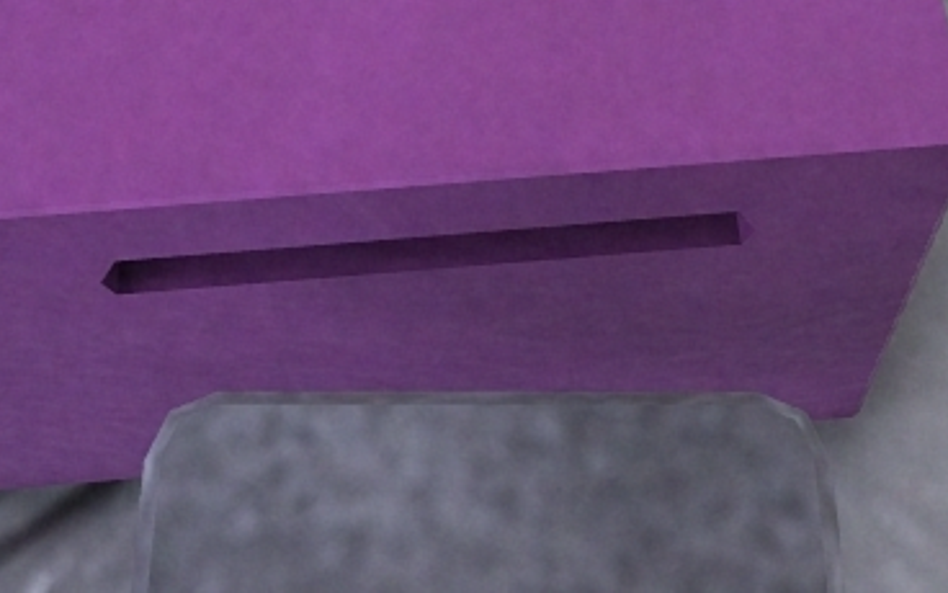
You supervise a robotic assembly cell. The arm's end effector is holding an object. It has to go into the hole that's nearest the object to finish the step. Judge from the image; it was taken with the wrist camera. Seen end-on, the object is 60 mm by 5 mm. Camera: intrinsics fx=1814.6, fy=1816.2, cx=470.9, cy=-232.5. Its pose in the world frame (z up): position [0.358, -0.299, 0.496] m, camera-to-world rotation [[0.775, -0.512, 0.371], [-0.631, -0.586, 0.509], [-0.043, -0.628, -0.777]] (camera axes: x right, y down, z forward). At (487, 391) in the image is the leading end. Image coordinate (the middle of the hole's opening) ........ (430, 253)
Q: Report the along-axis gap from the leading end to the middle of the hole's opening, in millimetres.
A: 14

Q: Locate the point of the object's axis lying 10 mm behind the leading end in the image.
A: (487, 508)

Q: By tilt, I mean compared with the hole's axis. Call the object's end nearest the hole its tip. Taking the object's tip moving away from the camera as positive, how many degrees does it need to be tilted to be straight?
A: 3°

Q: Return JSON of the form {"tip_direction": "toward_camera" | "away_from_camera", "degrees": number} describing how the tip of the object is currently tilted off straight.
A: {"tip_direction": "toward_camera", "degrees": 3}

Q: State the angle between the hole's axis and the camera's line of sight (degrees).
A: 66

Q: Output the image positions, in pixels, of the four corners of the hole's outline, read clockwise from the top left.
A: (92, 263), (757, 209), (749, 243), (105, 295)

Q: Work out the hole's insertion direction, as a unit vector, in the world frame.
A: [0.57, 0.82, 0.00]

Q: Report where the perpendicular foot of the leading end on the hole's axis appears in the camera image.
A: (440, 402)

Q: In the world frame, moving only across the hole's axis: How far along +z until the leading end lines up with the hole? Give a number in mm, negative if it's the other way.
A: -2

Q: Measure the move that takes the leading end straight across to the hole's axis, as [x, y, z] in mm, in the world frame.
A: [-3.5, 2.4, -1.8]

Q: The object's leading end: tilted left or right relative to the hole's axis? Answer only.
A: Right

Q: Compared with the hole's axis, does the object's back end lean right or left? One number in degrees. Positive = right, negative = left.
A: -5

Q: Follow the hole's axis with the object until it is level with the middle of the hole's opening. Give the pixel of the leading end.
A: (474, 240)

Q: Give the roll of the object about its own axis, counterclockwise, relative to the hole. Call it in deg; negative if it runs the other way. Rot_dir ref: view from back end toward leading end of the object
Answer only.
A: 0

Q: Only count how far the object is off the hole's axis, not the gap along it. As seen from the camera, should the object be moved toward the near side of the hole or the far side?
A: far

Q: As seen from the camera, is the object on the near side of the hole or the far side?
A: near
